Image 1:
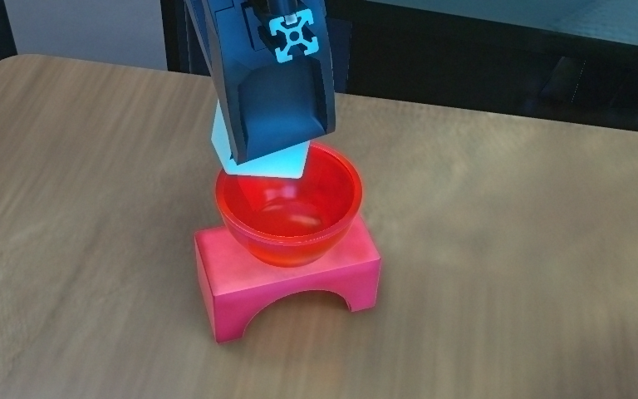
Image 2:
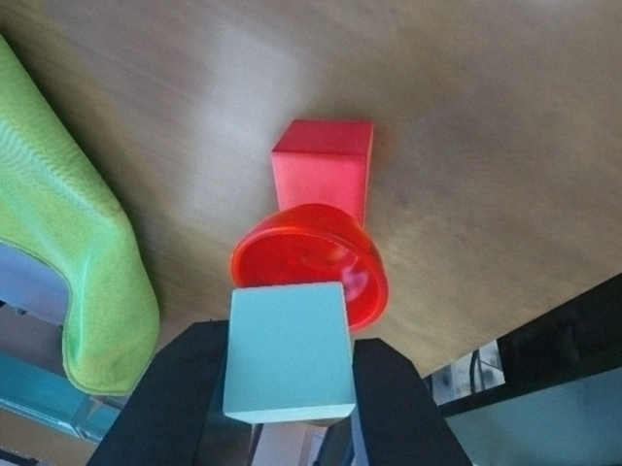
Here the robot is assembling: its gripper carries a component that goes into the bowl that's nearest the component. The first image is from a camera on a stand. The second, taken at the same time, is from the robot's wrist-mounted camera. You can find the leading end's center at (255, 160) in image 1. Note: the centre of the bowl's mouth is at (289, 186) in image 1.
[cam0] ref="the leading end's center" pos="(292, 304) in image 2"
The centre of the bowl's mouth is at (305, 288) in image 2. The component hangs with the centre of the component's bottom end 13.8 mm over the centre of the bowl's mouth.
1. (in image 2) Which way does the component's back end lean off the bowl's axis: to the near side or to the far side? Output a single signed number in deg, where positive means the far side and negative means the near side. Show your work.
If it were straight, the component would be seen about 56° from end-on
It's seen about 68° from end-on
Its back end leans 68 - 56 = 12° to the far side, so its leading end points to the near side
Answer: 12
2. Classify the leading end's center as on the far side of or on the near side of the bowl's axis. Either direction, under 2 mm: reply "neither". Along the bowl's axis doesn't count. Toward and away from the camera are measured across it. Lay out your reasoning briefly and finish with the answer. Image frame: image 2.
Image 2: leading end at (292, 304), bowl at (305, 288)
Image 1: leading end at (255, 160), bowl at (289, 186)
Let g be the gap along the axis, d the offset away from image 2's camera, and s the offset to the right in image 2
s ≈ -2.2 mm
In image 2 it looks 4.5 mm out along the axis: 0.79 g + 0.61 d + 0.01 s = 4.5
In image 1 it looks -10.6 mm across the axis (right is positive): 1.0 d - 0.03 s = -10.6
Solving: g = 14.0 mm, d = -10.7 mm
Answer: Near side
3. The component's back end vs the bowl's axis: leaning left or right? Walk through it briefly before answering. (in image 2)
Leading end at (292, 304)
20 mm back along its center line: (294, 398)
If it were straight, that would be at (264, 388)
The difference has a component of 32.4 px right
At about 5.07 px/mm, that's 32.4 / 5.07 = 6.4 mm
Its back end leans asin(6.4 / 20) = 19° that way, so its leading end points left
Answer: Right
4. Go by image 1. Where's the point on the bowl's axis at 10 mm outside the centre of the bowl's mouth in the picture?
(289, 164)
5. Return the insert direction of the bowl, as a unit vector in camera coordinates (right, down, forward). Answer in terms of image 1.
[-0.04, 0.70, 0.72]
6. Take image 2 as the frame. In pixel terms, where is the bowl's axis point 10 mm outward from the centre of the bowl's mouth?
(297, 317)
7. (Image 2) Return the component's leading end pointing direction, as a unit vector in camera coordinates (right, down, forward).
[-0.06, -0.82, 0.56]
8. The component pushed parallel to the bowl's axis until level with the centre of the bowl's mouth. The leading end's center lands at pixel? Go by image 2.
(305, 263)
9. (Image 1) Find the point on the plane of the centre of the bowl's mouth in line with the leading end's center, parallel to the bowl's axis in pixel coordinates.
(255, 191)
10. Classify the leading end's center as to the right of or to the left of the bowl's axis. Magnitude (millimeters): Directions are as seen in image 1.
Left, 10.7 mm
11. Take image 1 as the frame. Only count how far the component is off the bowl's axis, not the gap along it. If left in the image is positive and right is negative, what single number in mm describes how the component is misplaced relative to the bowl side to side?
+10.7 mm
